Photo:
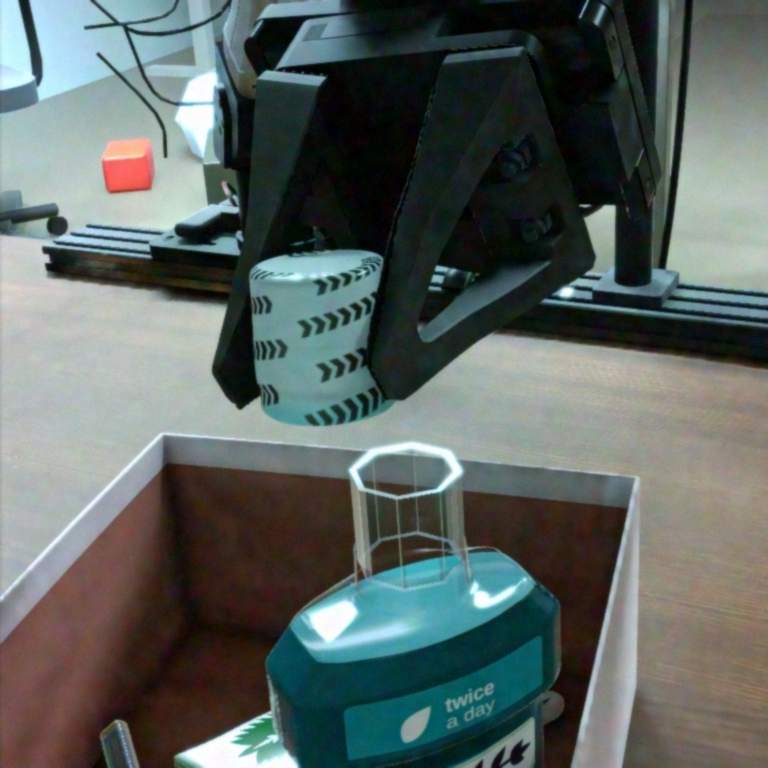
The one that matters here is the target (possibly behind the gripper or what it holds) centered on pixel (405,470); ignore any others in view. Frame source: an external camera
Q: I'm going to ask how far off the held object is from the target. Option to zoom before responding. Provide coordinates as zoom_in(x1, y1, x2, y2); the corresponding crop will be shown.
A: zoom_in(150, 210, 590, 650)
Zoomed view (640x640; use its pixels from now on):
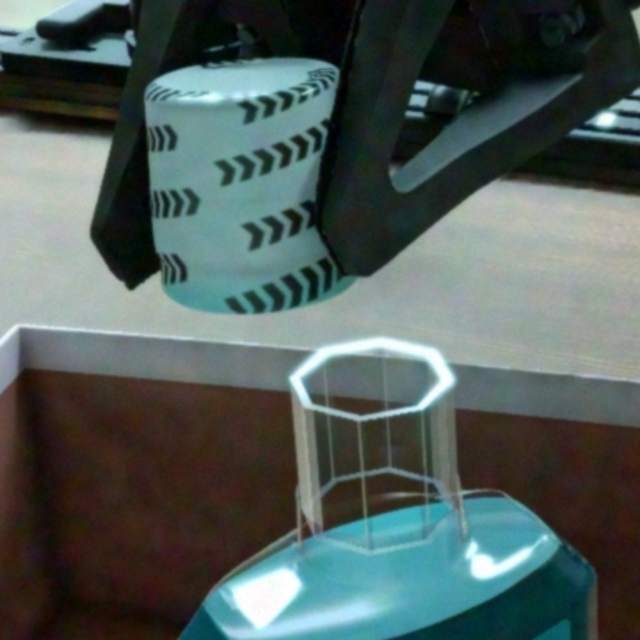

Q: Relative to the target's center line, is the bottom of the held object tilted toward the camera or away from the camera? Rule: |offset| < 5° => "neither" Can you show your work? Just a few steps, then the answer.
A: If it were straight, the held object would be seen about 64° from end-on
It's seen about 72° from end-on
Its rear end leans 72 - 64 = 8° away from the camera, so its bottom points toward the camera
So: toward

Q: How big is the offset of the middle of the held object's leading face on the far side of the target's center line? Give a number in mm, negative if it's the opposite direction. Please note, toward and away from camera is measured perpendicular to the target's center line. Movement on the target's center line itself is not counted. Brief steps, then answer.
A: Bottom at (263,282), target at (371,378)
Gap along the axis ≈ 16.5 mm
Pushed straight on, it lands at (271,372)
Its miss has a component of 14.4 px away from the camera
Scale that way ≈ 2.97 px/mm
Offset = 14.4 / 2.97 = 4.8 mm
So: 4.8

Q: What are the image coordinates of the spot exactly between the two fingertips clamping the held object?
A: (227,263)

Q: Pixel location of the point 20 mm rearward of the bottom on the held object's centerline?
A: (251,162)

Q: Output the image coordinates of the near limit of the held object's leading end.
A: (262,315)

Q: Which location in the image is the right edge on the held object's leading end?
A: (363,273)

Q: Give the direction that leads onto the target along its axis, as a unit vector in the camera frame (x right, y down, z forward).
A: [0.06, 0.90, 0.42]

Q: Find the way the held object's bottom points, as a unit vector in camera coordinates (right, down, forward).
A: [0.08, 0.95, 0.30]

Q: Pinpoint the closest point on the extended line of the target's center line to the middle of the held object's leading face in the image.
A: (365,288)

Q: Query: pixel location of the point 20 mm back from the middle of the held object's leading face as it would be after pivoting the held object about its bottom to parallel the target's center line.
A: (252,167)

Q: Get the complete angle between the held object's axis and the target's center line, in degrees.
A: 8
